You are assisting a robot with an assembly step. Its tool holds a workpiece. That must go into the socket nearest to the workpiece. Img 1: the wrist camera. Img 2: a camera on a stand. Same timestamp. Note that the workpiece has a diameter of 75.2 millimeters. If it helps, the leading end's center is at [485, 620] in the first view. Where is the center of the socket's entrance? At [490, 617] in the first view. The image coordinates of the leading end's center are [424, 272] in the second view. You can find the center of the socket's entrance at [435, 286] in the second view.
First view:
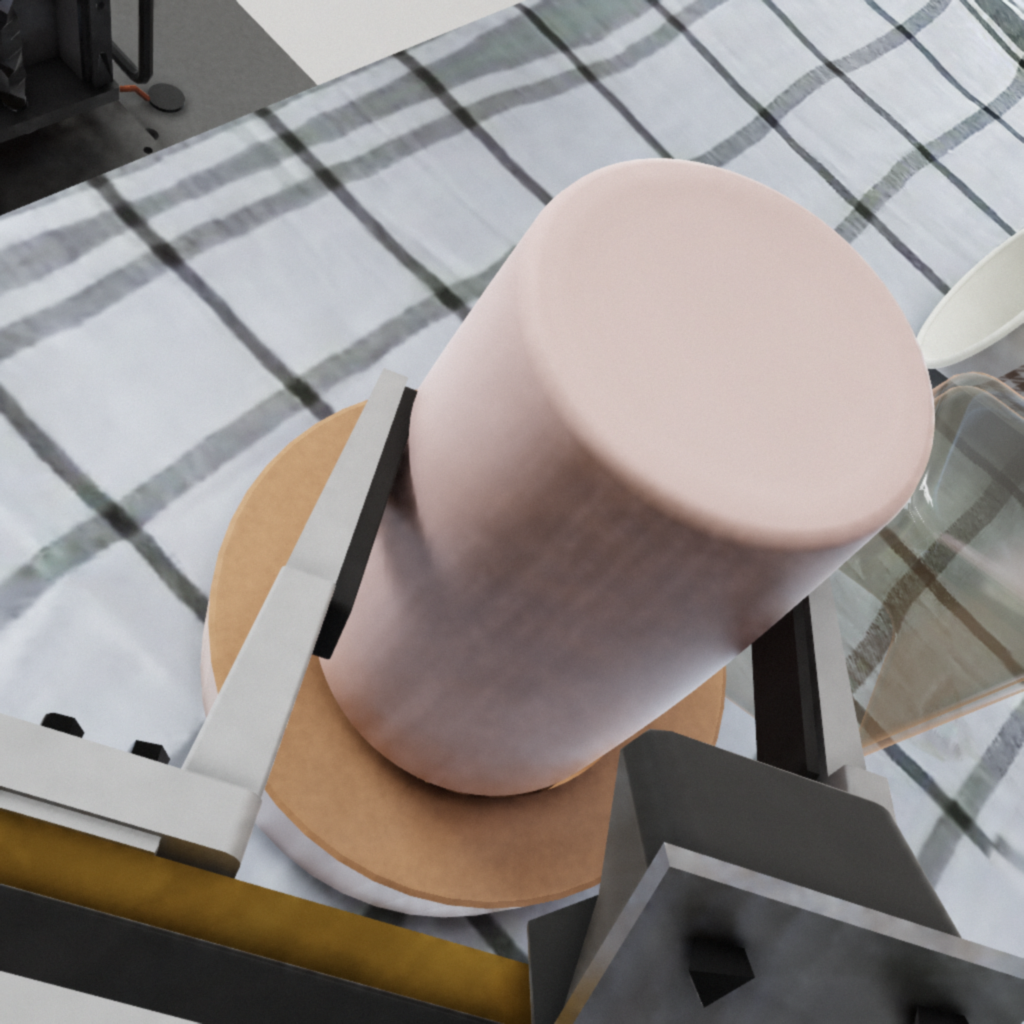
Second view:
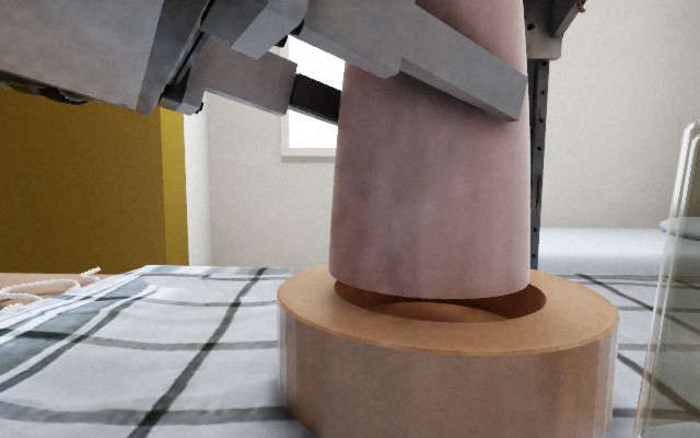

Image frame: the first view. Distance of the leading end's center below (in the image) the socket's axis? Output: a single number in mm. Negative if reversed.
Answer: 2.9
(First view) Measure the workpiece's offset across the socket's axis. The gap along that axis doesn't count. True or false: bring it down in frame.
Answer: False
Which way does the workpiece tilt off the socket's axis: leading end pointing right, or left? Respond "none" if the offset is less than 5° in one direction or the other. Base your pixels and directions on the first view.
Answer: none
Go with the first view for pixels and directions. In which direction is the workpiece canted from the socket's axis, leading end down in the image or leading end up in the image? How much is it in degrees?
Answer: 1° down
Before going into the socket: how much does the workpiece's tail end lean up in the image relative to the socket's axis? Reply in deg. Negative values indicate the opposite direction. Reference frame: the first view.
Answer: 1
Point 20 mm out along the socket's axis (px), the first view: [519, 587]
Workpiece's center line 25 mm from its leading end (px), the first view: [523, 578]
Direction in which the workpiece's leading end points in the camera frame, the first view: [-0.32, 0.43, 0.84]
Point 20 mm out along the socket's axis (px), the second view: [436, 235]
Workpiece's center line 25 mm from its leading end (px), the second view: [427, 208]
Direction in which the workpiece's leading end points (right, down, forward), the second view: [-0.02, 1.00, 0.10]
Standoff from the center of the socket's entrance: 5.6 mm
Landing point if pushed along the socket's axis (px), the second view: [424, 286]
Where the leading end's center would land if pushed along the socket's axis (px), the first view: [477, 628]
